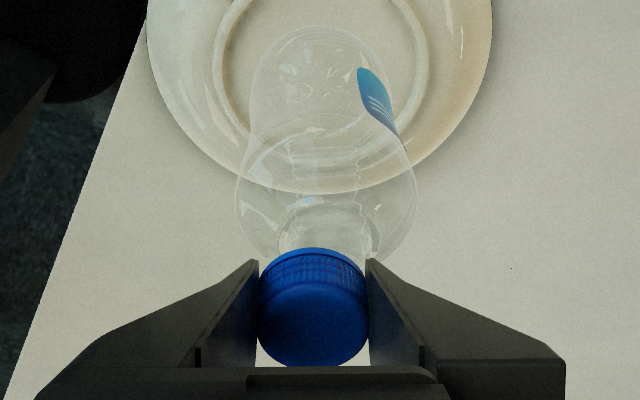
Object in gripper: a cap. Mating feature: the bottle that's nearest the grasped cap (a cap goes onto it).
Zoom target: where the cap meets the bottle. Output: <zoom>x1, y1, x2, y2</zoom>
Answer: <zoom>140, 150, 390, 400</zoom>
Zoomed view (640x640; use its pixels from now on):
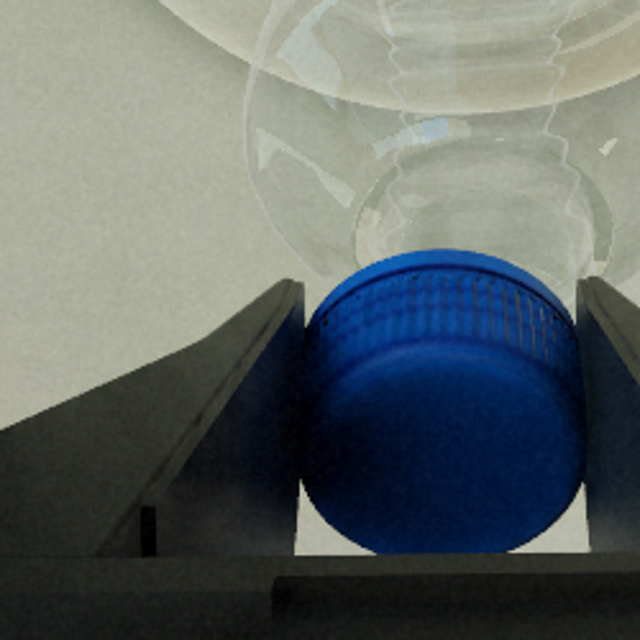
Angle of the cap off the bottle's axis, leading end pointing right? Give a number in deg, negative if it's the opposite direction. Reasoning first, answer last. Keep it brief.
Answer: Leading end at [440, 363]
10 mm back along its center line: [442, 423]
If it were straight, that would be at [441, 428]
The difference has a component of 0.7 px right
At about 9.31 px/mm, that's 0.7 / 9.31 = 0.1 mm
Its back end leans asin(0.1 / 10) = 1° that way, so its leading end points left
So: -1
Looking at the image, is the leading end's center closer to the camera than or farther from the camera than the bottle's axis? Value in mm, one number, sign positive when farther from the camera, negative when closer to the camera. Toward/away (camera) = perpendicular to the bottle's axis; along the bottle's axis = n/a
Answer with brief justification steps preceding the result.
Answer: Leading end at [440, 363], bottle at [488, 336]
Gap along the axis ≈ 4.2 mm
Pushed straight on, it lands at [440, 338]
Its miss has a component of 0.8 px farther from the camera
Scale that way ≈ 6.44 px/mm
Offset = 0.8 / 6.44 = 0.1 mm
So: 0.1
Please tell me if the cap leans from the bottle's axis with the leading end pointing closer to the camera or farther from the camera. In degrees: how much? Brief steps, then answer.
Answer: Leading end at [440, 363]
10 mm back along its center line: [442, 423]
If it were straight, that would be at [441, 428]
The difference has a component of 5.1 px closer to the camera
At about 6.6 px/mm, that's 5.1 / 6.6 = 0.8 mm
Its back end leans asin(0.8 / 10) = 5° that way, so its leading end points farther from the camera
So: 5° farther
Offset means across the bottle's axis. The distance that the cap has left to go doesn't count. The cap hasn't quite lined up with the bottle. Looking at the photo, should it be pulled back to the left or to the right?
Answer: It should be pulled back to the right.
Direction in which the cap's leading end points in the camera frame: [-0.03, -0.51, 0.86]
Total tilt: 4°
